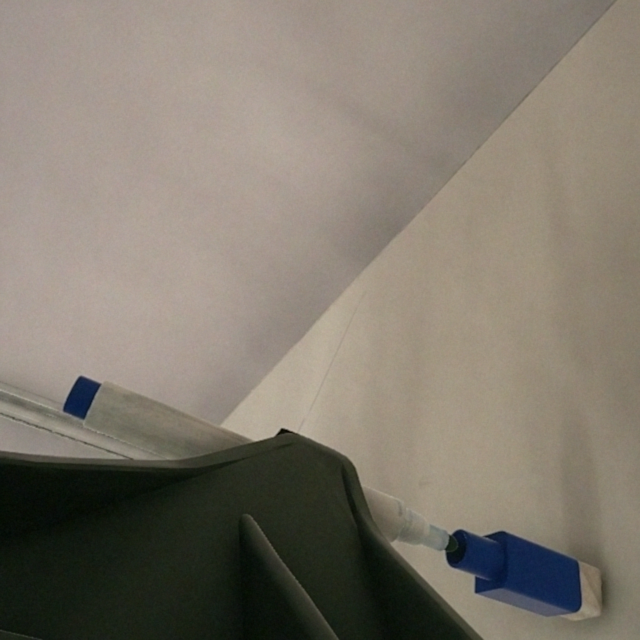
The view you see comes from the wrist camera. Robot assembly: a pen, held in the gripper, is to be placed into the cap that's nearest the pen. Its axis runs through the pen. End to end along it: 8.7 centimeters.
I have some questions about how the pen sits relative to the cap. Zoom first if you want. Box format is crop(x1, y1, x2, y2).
crop(370, 410, 590, 630)
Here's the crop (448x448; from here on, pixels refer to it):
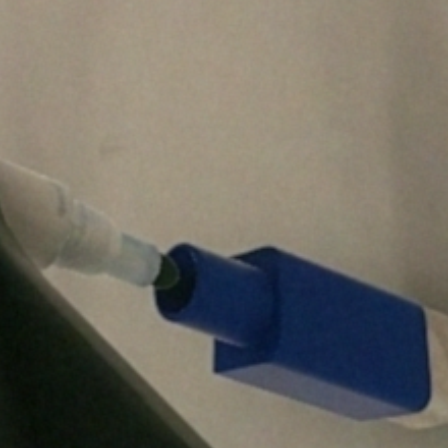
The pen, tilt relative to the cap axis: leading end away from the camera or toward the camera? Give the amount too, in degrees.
toward, 4°
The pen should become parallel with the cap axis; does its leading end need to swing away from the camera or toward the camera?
away
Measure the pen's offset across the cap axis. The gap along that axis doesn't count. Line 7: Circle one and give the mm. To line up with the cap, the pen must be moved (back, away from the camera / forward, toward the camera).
Back, away from the camera, 8.1 mm
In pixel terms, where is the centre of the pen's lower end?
[175, 277]
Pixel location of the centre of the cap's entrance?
[176, 281]
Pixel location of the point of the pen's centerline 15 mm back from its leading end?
[55, 229]
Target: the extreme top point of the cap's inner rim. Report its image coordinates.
[184, 248]
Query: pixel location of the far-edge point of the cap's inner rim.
[158, 274]
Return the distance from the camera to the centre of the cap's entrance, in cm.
15.8 cm
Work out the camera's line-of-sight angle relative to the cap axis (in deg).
55°
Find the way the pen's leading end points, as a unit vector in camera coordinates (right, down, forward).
[0.88, 0.41, 0.22]
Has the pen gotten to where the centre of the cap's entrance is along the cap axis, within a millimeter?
no
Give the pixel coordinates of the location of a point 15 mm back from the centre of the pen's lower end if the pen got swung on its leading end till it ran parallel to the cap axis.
[59, 235]
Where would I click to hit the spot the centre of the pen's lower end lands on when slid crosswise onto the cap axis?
[133, 266]
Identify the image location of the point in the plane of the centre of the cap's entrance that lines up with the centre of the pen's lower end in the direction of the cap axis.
[219, 292]
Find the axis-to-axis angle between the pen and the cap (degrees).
4°
